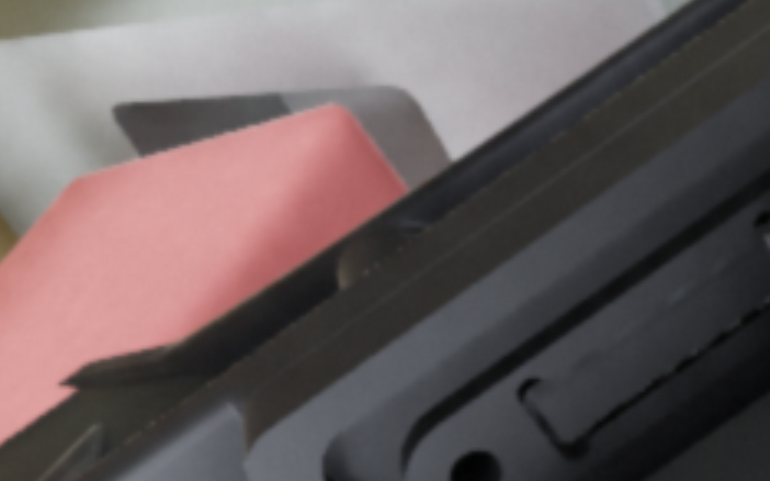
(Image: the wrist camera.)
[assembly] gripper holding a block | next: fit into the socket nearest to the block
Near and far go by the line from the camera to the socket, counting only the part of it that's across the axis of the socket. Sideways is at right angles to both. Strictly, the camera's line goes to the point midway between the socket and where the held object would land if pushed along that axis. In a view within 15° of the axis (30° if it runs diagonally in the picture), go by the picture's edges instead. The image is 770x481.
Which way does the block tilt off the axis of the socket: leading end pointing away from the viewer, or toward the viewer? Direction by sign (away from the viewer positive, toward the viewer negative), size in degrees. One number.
+3
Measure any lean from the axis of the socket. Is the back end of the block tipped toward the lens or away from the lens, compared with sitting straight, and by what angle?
Toward the lens, 3°
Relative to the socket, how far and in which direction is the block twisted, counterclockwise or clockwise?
It's twisted 8° counterclockwise.
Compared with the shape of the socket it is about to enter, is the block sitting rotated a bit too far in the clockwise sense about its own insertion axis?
No
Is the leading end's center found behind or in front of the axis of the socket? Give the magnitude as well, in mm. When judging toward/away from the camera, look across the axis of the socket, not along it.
1.0 mm in front
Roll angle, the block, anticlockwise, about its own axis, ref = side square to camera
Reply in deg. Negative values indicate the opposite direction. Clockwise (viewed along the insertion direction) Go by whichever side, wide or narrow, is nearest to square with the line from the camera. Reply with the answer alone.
-31
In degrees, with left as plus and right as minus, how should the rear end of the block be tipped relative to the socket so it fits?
+2°
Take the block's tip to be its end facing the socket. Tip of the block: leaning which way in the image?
Left
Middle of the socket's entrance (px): (344, 255)
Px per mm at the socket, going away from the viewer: 3.4
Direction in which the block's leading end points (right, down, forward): [0.42, -0.57, 0.70]
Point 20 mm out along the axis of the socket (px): (274, 357)
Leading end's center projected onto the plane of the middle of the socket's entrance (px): (347, 253)
